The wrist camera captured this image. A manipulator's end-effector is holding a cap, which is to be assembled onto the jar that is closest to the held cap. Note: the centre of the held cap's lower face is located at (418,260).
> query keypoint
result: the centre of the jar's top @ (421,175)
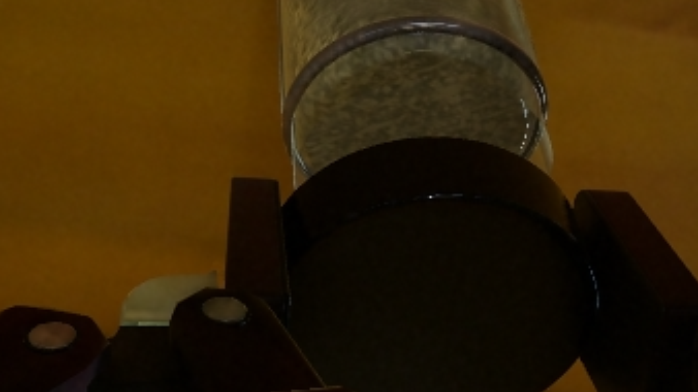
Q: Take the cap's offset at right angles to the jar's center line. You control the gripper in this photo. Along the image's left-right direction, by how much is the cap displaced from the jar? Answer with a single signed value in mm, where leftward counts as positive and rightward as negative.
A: +2 mm
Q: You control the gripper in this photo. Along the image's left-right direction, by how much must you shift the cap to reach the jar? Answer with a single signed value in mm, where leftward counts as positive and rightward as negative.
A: -2 mm
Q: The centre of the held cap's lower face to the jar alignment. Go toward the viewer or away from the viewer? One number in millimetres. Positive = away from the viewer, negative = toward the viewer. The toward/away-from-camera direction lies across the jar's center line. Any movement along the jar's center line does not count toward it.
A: 4
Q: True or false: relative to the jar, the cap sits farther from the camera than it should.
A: False
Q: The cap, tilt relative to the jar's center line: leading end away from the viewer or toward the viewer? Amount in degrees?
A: Away, 7°
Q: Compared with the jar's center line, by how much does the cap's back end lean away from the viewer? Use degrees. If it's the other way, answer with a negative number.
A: -7
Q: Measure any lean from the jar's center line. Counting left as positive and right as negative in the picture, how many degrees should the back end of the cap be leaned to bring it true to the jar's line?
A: 2°
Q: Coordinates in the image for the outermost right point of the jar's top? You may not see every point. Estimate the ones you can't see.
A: (554,157)
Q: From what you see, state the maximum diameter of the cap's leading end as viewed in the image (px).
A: 317 px
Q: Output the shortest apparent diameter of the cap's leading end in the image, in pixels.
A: 230 px
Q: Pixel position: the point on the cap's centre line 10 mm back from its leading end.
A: (428,310)
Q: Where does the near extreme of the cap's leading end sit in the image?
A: (399,137)
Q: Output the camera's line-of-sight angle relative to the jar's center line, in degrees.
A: 47°
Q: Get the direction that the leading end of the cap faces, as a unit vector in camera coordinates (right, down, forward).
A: [0.02, -0.58, 0.82]
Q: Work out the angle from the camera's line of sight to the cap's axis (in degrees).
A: 44°
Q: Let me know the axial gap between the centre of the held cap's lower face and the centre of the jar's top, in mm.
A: 20 mm
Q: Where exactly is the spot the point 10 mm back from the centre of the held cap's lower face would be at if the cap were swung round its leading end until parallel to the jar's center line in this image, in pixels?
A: (426,317)
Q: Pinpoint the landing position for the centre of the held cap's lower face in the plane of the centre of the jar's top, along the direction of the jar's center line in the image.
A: (404,161)
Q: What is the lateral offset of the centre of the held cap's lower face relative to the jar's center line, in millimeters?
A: 4 mm
